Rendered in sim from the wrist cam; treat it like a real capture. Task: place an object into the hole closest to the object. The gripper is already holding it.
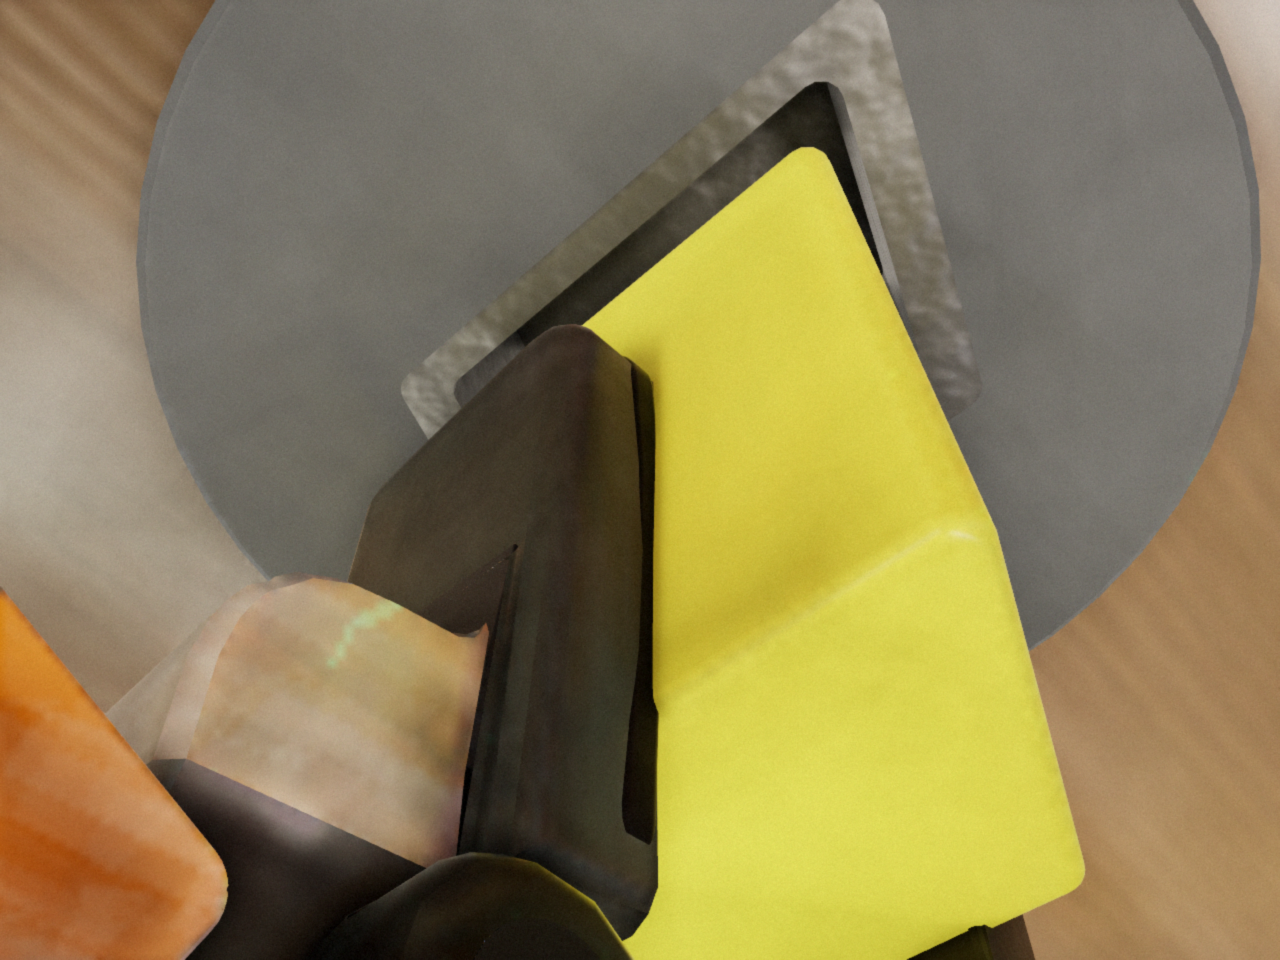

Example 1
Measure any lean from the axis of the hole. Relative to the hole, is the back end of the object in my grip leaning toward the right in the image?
Yes
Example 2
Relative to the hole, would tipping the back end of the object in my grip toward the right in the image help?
No
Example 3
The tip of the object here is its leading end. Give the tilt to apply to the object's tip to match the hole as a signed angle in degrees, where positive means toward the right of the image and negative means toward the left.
+2.8°
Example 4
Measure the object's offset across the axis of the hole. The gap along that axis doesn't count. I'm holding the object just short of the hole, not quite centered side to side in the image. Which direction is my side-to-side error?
Leftward.
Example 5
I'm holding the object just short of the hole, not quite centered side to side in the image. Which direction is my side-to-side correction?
Rightward.
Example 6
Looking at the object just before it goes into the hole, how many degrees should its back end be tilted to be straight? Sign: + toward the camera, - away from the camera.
+2.5°
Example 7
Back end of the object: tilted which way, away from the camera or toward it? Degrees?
Away from the camera, 2.5°
